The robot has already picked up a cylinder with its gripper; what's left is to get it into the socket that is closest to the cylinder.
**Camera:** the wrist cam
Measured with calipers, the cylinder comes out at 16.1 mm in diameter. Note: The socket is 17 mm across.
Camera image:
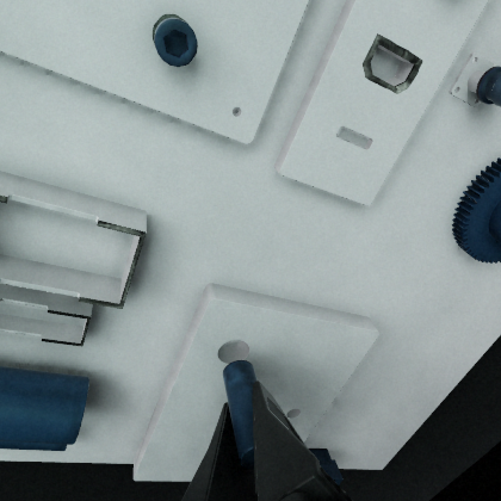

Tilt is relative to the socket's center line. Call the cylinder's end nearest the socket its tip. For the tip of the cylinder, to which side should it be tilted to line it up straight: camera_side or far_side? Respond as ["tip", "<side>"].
["tip", "camera_side"]
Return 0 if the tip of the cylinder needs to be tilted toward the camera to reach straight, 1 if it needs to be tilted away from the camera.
0
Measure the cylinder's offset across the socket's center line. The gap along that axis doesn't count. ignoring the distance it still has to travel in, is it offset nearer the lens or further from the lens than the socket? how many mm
nearer the lens, 1.6 mm
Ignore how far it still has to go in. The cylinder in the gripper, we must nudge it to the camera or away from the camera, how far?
Away from the camera, 1.6 mm.
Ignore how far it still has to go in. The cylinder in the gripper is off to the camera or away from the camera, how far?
To the camera, 1.6 mm.
